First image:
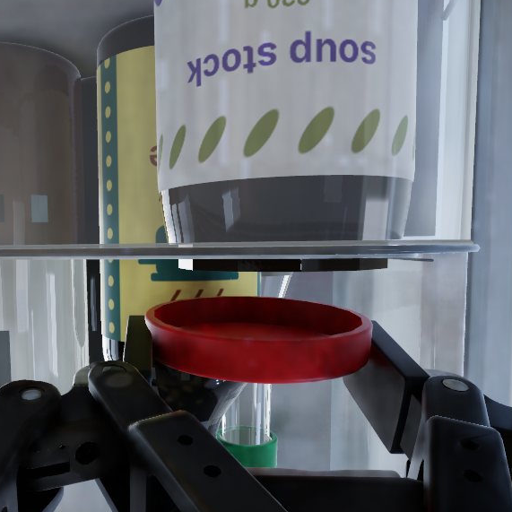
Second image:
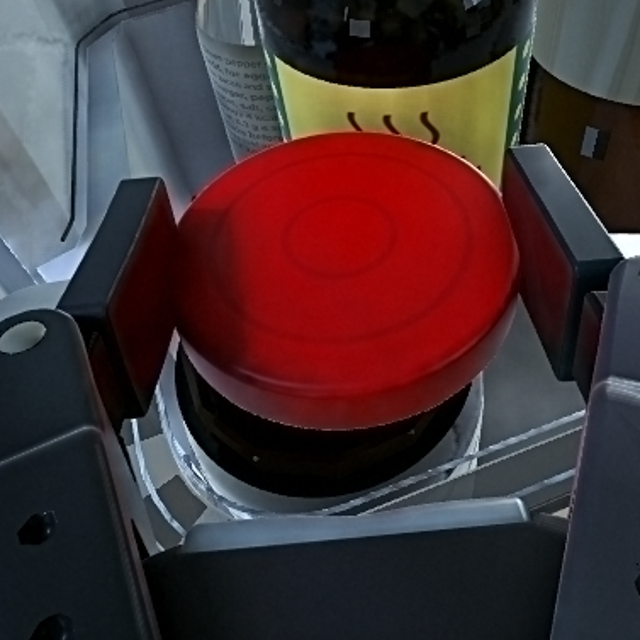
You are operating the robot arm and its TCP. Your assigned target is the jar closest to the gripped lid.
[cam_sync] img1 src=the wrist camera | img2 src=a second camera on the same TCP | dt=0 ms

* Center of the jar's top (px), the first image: x=279, y=267
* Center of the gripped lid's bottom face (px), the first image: x=254, y=313
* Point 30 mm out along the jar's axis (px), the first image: x=277, y=370
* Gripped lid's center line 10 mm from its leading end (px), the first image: x=253, y=347
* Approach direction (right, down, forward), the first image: [0.00, -1.00, -0.08]
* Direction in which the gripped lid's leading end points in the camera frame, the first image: [0.00, -0.99, -0.16]
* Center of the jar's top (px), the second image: x=318, y=324
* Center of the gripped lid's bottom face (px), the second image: x=345, y=275
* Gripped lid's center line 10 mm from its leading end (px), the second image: x=340, y=238
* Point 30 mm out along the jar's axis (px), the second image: x=298, y=229
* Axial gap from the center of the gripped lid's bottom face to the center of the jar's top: 13.5 mm
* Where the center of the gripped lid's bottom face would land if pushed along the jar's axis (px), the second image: x=350, y=314
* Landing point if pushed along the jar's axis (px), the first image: x=255, y=267
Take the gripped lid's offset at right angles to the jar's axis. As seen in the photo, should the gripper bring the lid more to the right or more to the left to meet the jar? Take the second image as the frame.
It should bring it more to the left.
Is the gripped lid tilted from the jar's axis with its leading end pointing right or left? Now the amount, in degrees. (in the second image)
Left, 0.6 deg
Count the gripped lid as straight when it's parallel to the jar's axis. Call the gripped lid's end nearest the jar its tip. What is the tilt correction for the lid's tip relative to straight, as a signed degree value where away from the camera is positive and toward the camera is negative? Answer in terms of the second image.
+4.4°
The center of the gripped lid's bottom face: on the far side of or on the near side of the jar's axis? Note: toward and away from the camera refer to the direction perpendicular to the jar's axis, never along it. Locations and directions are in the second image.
Far side
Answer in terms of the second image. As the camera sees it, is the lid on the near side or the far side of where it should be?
the far side
